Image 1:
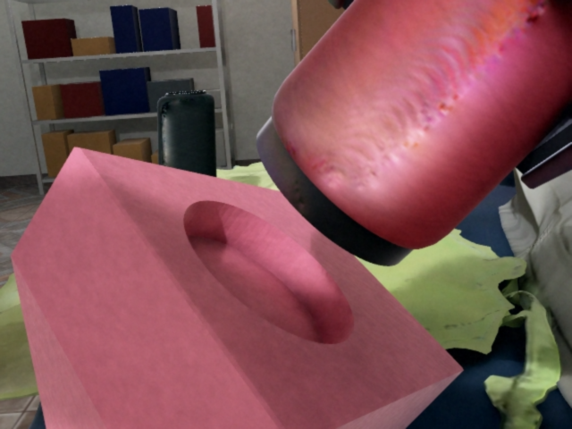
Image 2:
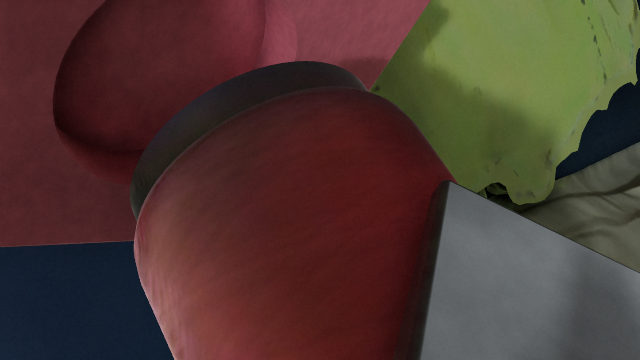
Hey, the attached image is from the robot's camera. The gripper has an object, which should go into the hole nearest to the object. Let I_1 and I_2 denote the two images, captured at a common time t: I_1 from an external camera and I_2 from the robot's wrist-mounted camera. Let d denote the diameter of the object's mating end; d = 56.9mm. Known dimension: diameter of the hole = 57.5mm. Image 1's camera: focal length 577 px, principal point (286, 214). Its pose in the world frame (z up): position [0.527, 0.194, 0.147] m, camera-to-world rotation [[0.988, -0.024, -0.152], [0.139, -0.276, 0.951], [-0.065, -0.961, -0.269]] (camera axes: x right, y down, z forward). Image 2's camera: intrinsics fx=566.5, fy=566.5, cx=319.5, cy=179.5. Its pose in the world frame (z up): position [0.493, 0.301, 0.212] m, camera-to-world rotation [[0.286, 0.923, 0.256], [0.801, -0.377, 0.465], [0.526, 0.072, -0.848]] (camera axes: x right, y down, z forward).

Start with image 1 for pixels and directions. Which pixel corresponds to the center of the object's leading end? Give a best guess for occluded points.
(332, 192)

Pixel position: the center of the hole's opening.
(272, 266)

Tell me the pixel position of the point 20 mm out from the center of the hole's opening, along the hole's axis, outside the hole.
(314, 212)

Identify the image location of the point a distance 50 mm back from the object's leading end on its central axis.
(471, 44)

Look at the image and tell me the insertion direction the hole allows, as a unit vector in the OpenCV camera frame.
[-0.58, 0.76, 0.30]

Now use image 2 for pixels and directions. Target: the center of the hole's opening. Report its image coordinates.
(189, 86)

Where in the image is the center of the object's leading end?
(260, 164)

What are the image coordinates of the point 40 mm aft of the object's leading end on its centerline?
(359, 340)

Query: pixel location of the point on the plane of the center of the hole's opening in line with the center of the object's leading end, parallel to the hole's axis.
(194, 87)

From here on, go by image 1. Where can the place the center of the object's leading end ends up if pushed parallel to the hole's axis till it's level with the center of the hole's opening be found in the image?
(274, 266)

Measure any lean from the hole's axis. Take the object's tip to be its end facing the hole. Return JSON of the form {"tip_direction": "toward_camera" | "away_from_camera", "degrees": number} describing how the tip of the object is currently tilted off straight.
{"tip_direction": "away_from_camera", "degrees": 8}

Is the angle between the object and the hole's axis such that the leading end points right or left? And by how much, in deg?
left, 5°

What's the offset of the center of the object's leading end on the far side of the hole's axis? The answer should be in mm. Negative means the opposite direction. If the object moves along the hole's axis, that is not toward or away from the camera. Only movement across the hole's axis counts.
1.2

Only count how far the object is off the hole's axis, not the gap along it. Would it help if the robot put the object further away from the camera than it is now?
No

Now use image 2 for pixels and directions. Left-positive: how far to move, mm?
0.7 mm

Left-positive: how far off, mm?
-0.7 mm
